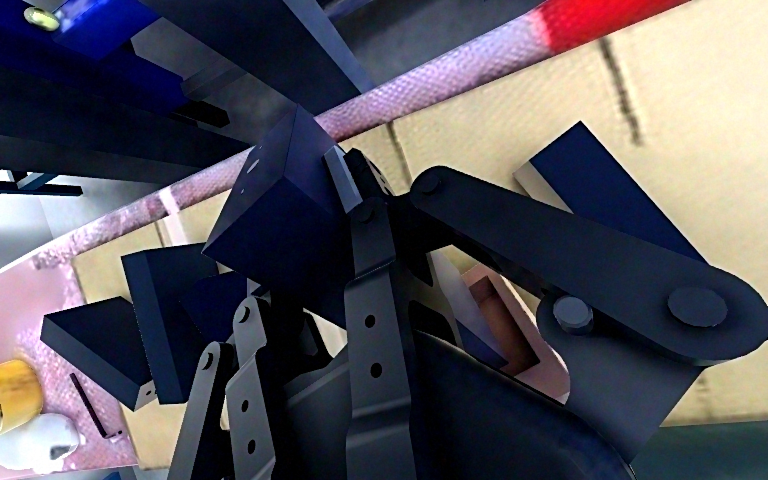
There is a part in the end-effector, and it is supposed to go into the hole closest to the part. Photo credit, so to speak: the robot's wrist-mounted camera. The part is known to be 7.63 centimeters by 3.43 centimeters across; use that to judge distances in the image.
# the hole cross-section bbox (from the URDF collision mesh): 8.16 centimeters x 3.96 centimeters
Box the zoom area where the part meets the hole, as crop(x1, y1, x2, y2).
crop(220, 30, 640, 450)
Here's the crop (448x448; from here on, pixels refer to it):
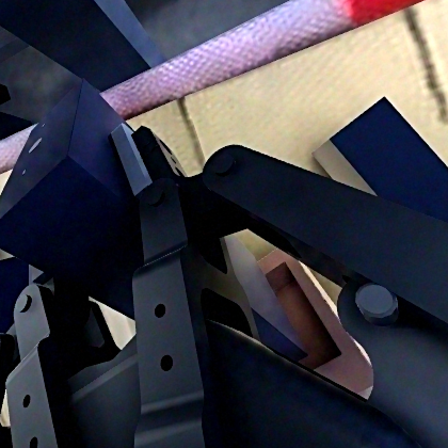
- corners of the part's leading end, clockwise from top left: (214, 280), (253, 254), (308, 355), (253, 384)
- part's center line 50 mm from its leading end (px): (209, 275)
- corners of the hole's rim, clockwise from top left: (240, 291), (284, 261), (342, 354), (273, 391)
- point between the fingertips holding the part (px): (97, 188)
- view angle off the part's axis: 34 degrees
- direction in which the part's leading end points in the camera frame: [0.61, 0.55, 0.57]
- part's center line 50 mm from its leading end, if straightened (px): (202, 262)
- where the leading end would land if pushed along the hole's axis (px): (262, 320)
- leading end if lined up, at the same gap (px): (270, 306)

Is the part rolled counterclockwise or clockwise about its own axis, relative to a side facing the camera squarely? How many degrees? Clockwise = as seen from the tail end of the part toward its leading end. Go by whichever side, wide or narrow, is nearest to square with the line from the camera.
clockwise, 24 degrees

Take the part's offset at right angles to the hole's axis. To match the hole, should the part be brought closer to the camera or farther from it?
Closer

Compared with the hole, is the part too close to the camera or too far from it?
Too far

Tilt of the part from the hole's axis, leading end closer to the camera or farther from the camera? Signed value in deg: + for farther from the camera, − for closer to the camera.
+15

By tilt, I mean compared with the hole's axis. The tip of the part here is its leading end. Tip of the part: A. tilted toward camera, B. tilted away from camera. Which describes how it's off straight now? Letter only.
B
